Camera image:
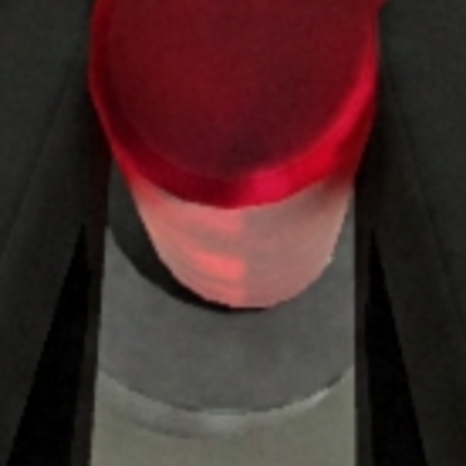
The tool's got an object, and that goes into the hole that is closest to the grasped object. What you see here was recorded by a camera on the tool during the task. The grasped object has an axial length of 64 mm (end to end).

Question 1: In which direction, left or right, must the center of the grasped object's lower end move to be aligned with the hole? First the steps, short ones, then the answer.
Bottom at (243, 213), hole at (224, 188)
Gap along the axis ≈ 6.9 mm
Pushed straight in, it lands at (234, 230)
Its miss has a component of 9.5 px right
Scale that way ≈ 13.66 px/mm
Offset = 9.5 / 13.66 = 0.7 mm
So: left

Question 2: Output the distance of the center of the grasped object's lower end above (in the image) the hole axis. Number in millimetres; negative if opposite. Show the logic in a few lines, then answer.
Bottom at (243, 213), hole at (224, 188)
Gap along the axis ≈ 6.9 mm
Pushed straight in, it lands at (234, 230)
Its miss has a component of 42.1 px down in the image
Scale that way ≈ 14.14 px/mm
Offset = 42.1 / 14.14 = 3.0 mm
So: -3.0

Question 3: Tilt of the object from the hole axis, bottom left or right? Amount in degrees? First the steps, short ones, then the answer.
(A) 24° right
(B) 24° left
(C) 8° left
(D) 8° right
Bottom at (243, 213)
50 mm back along its center line: (196, 88)
If it were straight, that would be at (330, 33)
The difference has a component of 133.8 px left
At about 20.09 px/mm, that's 133.8 / 20.09 = 6.7 mm
Its rear end leans asin(6.7 / 50) = 8° that way, so its bottom points right
So: D

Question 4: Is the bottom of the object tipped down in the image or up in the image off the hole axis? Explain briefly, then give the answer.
Bottom at (243, 213)
50 mm back along its center line: (196, 88)
If it were straight, that would be at (330, 33)
The difference has a component of 54.1 px down in the image
At about 20.19 px/mm, that's 54.1 / 20.19 = 2.7 mm
Its rear end leans asin(2.7 / 50) = 3° that way, so its bottom points up in the image
So: up

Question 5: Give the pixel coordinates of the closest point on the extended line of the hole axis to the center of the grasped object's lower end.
(232, 169)
